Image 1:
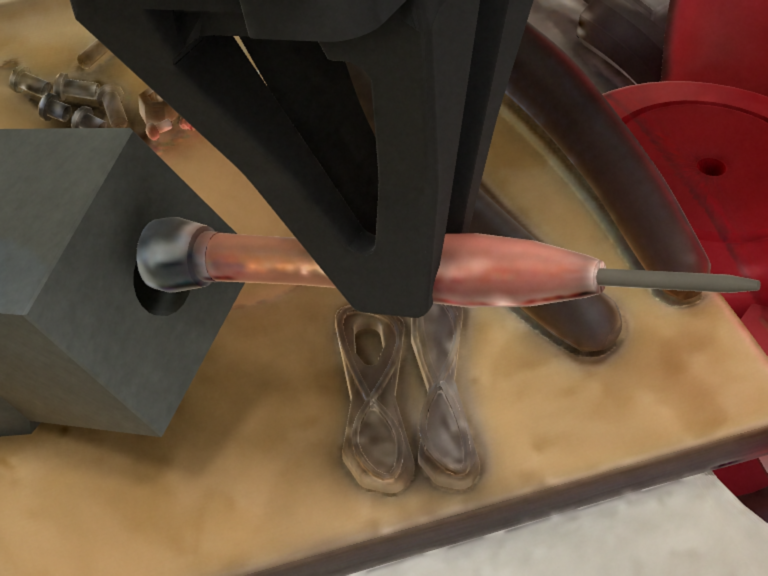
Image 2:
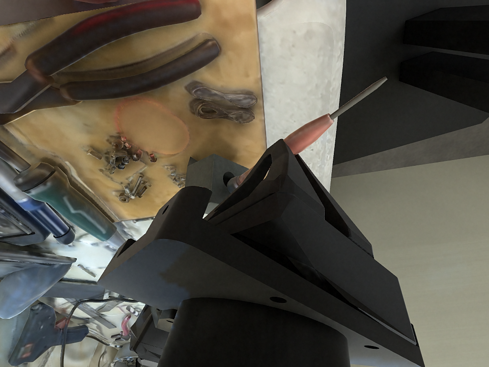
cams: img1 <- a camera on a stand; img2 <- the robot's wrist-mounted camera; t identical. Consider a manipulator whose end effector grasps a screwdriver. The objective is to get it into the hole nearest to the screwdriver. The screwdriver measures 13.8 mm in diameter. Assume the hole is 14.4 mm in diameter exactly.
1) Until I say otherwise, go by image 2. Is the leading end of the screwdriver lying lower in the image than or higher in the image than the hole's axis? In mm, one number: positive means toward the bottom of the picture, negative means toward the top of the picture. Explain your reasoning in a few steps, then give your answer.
Leading end at (232, 188), hole at (229, 180)
Gap along the axis ≈ 3.7 mm
Pushed straight in, it lands at (229, 189)
Its miss has a component of 8.8 px toward the bottom of the picture
Scale that way ≈ 1.2 px/mm
Offset = 8.8 / 1.2 = 7.3 mm
Answer: 7.3

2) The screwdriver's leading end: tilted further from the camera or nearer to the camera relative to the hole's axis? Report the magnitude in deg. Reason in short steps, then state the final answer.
Leading end at (232, 188)
50 mm back along its center line: (275, 157)
If it were straight, that would be at (283, 174)
The difference has a component of 0.9 px nearer to the camera
At about 0.81 px/mm, that's 0.9 / 0.81 = 1.1 mm
Its tail end leans asin(1.1 / 50) = 1° that way, so its leading end points further from the camera
Answer: further, 1°

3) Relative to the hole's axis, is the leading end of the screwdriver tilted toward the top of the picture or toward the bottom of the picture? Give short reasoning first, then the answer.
Leading end at (232, 188)
50 mm back along its center line: (275, 157)
If it were straight, that would be at (283, 174)
The difference has a component of 18.3 px toward the top of the picture
At about 1.52 px/mm, that's 18.3 / 1.52 = 12.0 mm
Its tail end leans asin(12.0 / 50) = 14° that way, so its leading end points toward the bottom of the picture
Answer: down

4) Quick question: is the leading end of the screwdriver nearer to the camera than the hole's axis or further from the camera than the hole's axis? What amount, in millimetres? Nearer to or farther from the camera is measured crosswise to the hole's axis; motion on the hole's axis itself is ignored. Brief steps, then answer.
Image 2: leading end at (232, 188), hole at (229, 180)
Image 1: leading end at (148, 253), hole at (163, 277)
Let g be the gap along the axis, d the offset away from image 2's camera, and s the offset downward in image 2
s ≈ 7.3 mm
In image 2 it looks -0.2 mm out along the axis: 0.7 g + 0.71 d - 0.02 s = -0.2
In image 1 it looks -4.3 mm across the axis (down is positive): 1.0 d - 0.1 s = -4.3
Solving: g = 3.5 mm, d = -3.6 mm
Answer: nearer, 3.6 mm
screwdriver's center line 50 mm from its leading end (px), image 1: (383, 265)
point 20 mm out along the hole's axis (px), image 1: (235, 281)
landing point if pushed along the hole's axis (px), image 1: (136, 252)

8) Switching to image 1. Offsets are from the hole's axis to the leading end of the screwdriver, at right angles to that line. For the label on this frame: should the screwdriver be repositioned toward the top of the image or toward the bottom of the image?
Bottom

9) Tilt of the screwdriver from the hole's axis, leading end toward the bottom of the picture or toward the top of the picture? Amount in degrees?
0°
